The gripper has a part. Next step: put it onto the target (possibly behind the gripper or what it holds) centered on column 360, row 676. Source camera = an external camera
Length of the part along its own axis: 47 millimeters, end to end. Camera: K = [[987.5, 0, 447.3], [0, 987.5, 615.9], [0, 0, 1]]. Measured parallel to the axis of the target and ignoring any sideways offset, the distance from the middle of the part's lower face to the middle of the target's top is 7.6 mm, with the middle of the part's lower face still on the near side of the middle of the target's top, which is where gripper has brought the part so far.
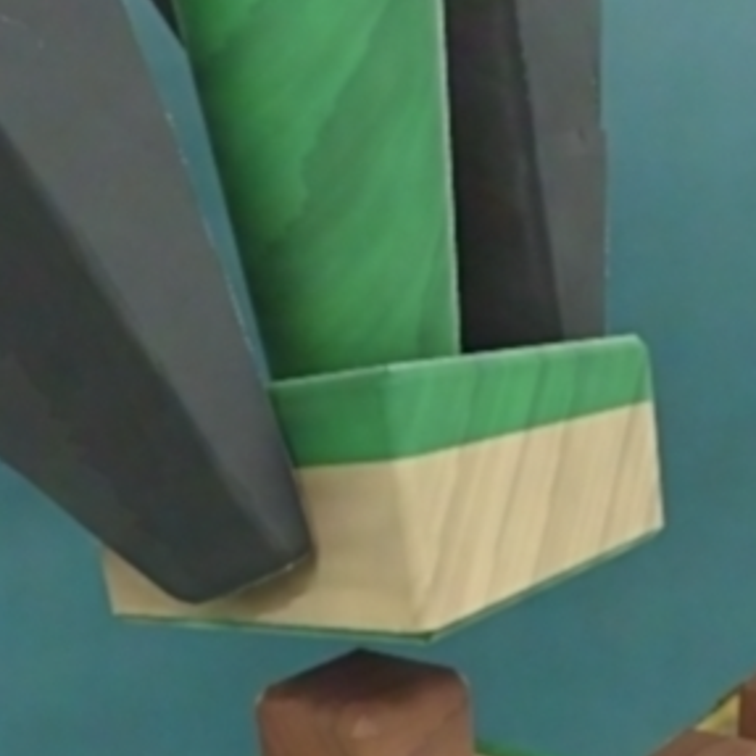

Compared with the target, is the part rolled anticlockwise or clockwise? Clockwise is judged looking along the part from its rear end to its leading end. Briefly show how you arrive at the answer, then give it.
Across its leading end, its midline runs from [261, 575] to [570, 582]
Matched to the target, that would run from [266, 574] to [566, 584]
So it's rolled about 2° anticlockwise
Final answer: Anticlockwise
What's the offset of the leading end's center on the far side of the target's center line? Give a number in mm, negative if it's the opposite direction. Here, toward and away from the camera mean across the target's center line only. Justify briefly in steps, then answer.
Leading end at [396, 578], target at [360, 676]
Gap along the axis ≈ 7.6 mm
Pushed straight on, it lands at [404, 669]
Its miss has a component of 2.7 px further from the camera
Scale that way ≈ 4.29 px/mm
Offset = 2.7 / 4.29 = 0.6 mm
Final answer: +0.6
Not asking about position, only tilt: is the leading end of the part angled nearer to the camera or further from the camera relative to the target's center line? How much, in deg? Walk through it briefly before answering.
If it were straight, the part would be seen about 75° from end-on
It's seen about 79° from end-on
Its rear end leans 79 - 75 = 4° further from the camera, so its leading end points nearer to the camera
Final answer: 4° nearer
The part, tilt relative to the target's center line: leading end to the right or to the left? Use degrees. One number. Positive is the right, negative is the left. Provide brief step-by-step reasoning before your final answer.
Leading end at [396, 578]
30 mm back along its center line: [334, 169]
If it were straight, that would be at [360, 162]
The difference has a component of 26.2 px to the left
At about 14.26 px/mm, that's 26.2 / 14.26 = 1.8 mm
Its rear end leans asin(1.8 / 30) = 3° that way, so its leading end points to the right
Final answer: +3
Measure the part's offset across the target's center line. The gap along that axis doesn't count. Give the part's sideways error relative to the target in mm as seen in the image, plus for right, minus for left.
+3.6 mm
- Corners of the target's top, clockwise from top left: [247, 688], [358, 641], [472, 665], [363, 720]
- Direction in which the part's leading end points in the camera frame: [0.14, 0.96, 0.24]
